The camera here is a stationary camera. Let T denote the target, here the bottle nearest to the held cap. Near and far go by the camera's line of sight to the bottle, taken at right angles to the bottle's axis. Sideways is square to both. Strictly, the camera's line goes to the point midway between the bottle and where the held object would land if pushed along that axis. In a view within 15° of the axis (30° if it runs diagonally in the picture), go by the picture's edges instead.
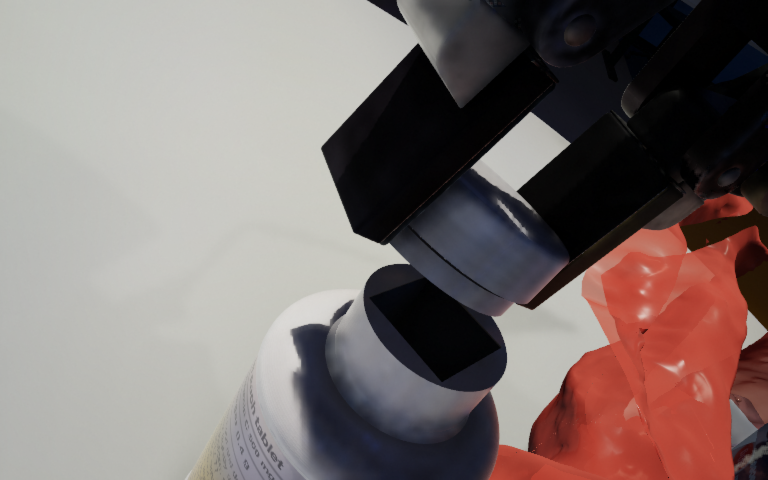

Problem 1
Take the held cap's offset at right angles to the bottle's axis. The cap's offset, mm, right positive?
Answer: -9.3 mm
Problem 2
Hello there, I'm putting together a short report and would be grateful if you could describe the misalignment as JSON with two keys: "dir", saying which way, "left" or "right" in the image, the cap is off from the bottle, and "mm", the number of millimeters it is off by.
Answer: {"dir": "left", "mm": 9.3}
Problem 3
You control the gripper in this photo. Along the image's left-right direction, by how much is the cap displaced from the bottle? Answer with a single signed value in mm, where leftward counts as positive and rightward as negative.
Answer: +9.3 mm
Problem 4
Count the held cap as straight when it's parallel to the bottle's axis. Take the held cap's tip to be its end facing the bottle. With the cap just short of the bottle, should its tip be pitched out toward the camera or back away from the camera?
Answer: Back away from the camera
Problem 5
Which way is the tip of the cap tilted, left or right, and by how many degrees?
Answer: Left, 7 degrees
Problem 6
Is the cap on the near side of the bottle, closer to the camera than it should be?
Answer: No
